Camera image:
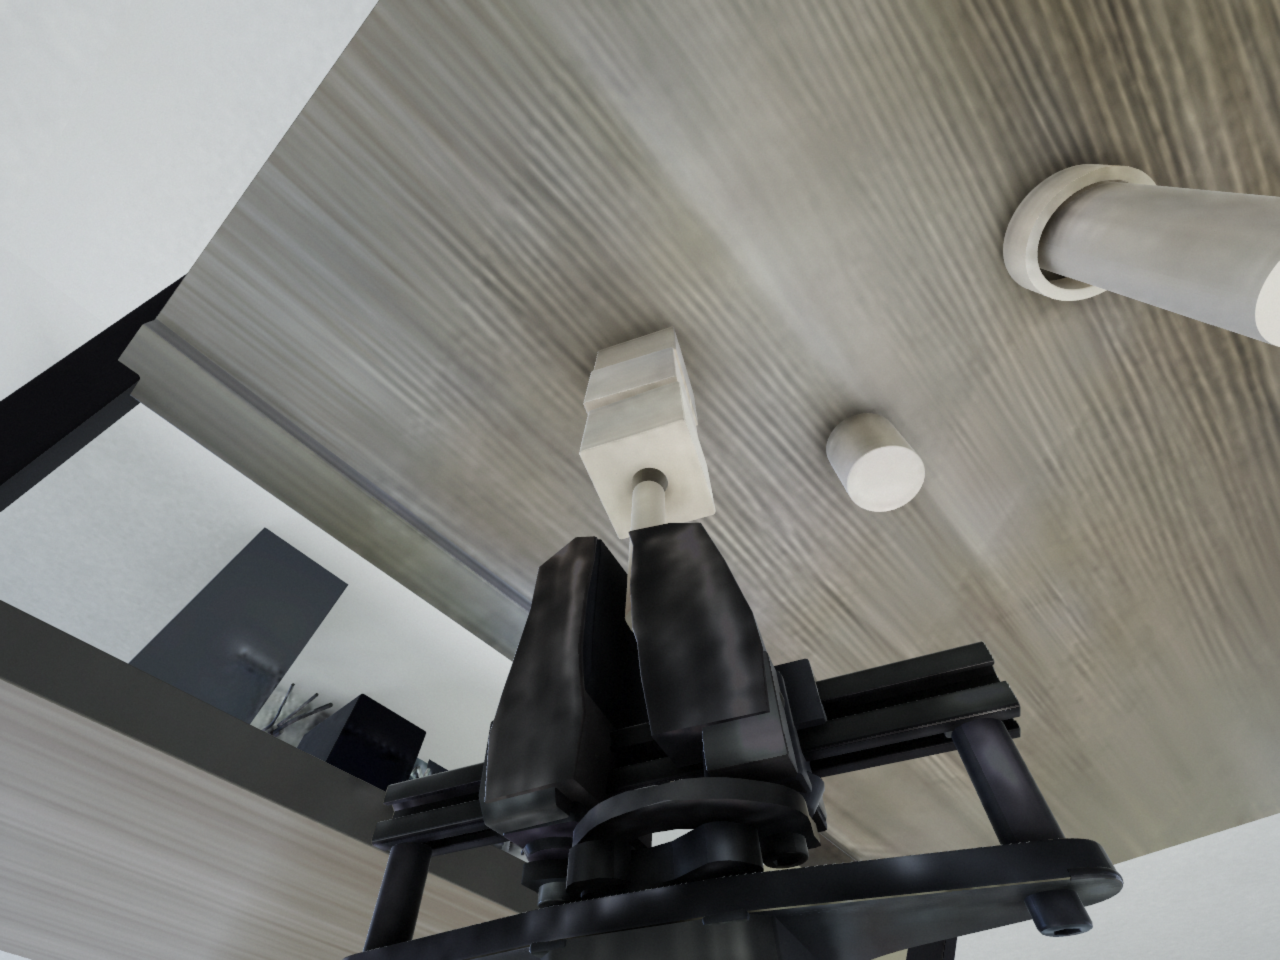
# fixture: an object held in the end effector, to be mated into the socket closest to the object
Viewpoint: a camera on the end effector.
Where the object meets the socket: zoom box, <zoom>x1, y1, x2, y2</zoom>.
<zoom>600, 450, 700, 550</zoom>
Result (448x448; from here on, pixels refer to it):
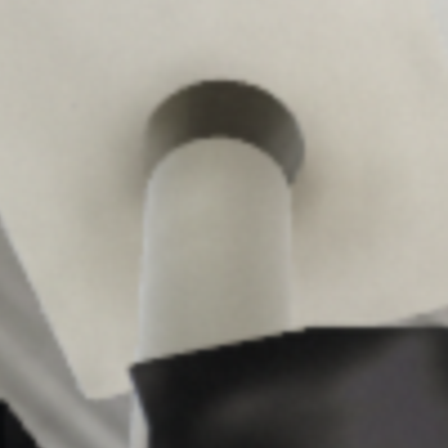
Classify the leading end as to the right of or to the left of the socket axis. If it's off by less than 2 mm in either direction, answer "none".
none
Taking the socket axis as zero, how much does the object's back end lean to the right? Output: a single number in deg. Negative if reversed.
-1
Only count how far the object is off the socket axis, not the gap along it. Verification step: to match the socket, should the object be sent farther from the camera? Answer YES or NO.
NO
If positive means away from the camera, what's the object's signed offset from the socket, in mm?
+2.9 mm
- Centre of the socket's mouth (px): (223, 148)
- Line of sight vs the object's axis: 33°
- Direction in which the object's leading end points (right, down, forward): [0.02, -0.53, 0.85]
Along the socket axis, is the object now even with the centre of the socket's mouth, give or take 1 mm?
Yes
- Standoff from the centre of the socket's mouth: 0.7 mm
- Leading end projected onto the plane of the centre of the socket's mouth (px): (218, 188)
